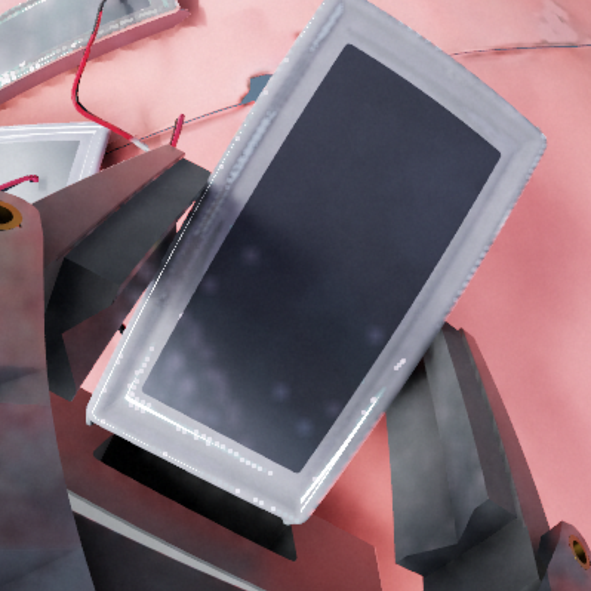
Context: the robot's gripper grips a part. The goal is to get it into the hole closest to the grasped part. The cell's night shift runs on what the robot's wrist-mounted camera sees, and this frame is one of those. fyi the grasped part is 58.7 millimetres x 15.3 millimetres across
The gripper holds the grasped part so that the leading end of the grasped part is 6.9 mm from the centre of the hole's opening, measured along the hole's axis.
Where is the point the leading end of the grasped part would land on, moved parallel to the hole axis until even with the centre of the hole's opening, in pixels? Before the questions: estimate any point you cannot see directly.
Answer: [177, 494]
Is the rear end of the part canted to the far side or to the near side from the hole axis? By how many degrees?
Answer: far side, 8°
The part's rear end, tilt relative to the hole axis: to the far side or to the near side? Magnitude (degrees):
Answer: far side, 8°
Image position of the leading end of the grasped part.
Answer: [190, 475]
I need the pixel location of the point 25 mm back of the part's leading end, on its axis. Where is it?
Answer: [242, 390]
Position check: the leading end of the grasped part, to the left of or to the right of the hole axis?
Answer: left
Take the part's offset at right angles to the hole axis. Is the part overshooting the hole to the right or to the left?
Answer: left
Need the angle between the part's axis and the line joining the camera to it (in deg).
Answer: 64°
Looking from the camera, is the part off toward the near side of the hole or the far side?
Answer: Near side
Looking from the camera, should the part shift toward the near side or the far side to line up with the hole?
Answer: Far side
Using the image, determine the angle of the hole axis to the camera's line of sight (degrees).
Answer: 55°
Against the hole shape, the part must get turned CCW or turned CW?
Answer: CW
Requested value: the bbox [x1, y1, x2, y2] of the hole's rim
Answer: [93, 432, 295, 561]
